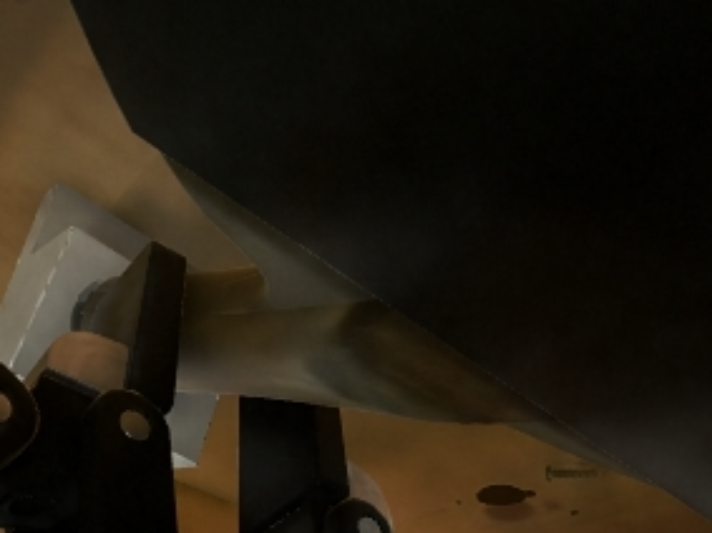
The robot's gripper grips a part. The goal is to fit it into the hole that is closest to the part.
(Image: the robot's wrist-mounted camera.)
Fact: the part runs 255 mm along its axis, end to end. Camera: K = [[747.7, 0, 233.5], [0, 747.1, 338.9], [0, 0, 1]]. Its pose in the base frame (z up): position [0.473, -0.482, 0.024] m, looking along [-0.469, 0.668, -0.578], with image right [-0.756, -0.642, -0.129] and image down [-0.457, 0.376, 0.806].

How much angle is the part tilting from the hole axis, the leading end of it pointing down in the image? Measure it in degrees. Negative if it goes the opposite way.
-8
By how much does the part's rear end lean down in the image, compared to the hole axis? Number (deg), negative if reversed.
8
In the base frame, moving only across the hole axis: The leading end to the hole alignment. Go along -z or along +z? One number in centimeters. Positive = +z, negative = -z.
0.00
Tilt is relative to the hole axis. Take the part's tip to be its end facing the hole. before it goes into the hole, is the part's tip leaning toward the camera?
no
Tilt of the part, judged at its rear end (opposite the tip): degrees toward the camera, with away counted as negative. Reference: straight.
11°
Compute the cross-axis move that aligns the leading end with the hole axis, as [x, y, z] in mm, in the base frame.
[0.1, 0.0, 0.0]
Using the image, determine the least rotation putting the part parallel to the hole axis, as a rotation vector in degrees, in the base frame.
[14, 0, -2]
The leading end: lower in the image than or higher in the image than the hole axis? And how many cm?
lower, 0.01 cm
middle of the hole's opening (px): (136, 337)
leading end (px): (146, 334)
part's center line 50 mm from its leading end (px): (259, 335)
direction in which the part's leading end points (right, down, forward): [-0.49, -0.01, 0.87]
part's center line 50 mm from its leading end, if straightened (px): (290, 280)
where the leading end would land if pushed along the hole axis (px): (136, 338)
